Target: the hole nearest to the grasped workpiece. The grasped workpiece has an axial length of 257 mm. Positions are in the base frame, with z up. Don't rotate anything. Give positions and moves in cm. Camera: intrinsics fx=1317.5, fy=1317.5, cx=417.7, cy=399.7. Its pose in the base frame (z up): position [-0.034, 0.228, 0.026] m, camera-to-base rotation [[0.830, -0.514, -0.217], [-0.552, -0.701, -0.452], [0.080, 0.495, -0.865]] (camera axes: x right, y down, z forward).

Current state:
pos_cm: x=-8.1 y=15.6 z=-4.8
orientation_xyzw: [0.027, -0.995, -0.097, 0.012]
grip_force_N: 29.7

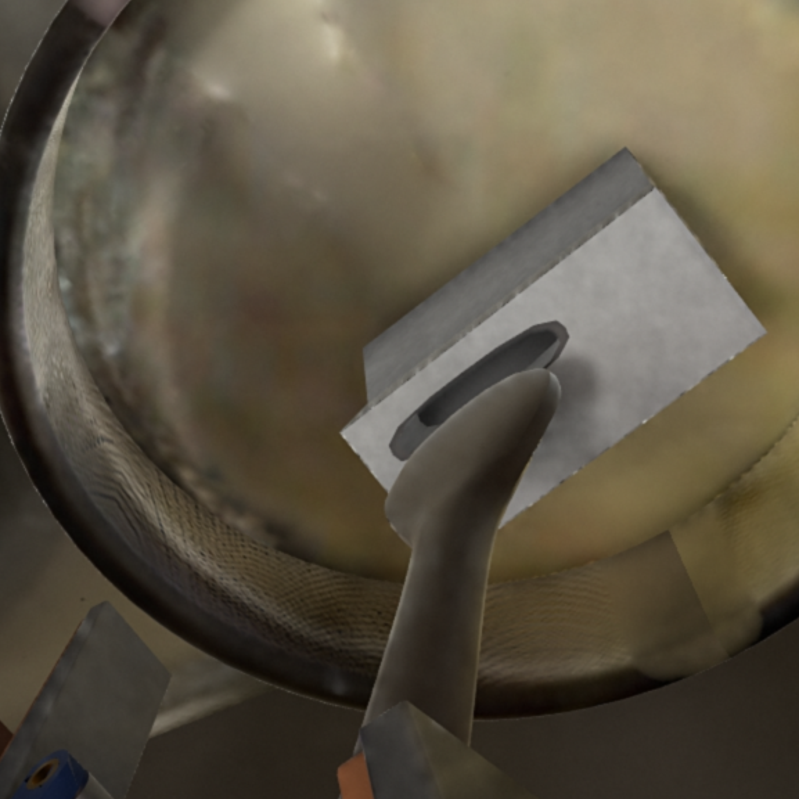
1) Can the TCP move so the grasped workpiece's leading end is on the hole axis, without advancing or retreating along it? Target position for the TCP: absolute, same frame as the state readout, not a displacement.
x=-8.1 y=15.8 z=-4.9
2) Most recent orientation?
[0.027, -0.995, -0.097, 0.012]
